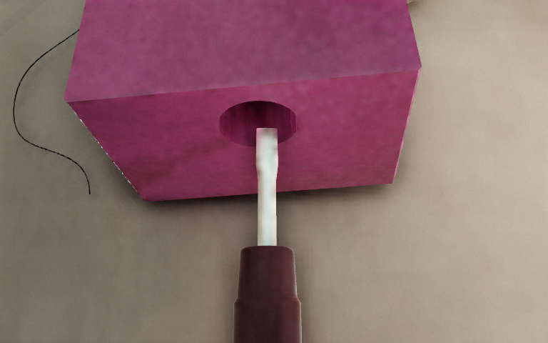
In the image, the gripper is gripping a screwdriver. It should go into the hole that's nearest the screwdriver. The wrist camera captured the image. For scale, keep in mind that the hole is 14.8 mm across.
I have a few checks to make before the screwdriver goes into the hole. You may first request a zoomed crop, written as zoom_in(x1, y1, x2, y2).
zoom_in(180, 30, 480, 330)
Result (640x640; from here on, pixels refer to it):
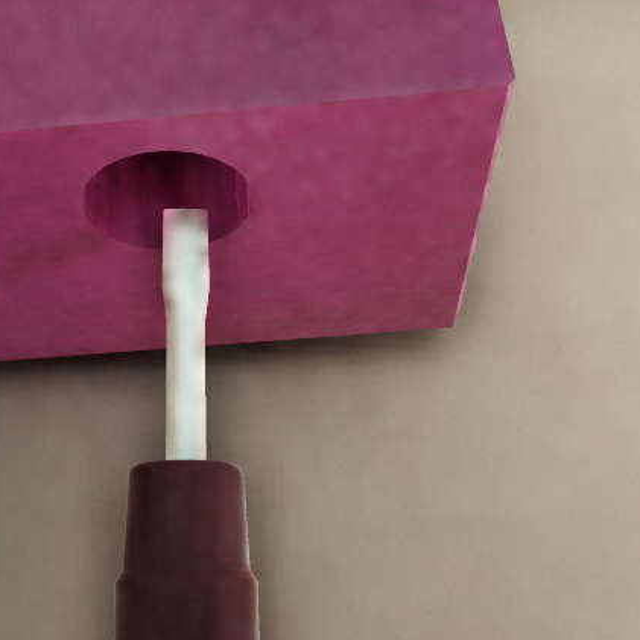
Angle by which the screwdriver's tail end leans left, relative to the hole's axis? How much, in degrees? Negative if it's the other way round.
1
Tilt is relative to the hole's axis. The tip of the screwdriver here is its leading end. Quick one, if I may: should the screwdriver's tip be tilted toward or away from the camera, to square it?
Away
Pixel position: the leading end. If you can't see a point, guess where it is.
[185, 210]
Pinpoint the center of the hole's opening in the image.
[167, 203]
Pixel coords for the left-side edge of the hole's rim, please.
[81, 205]
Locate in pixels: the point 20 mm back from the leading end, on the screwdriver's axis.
[186, 441]
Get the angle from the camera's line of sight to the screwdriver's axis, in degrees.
68
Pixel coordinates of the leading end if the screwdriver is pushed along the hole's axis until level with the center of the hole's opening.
[185, 204]
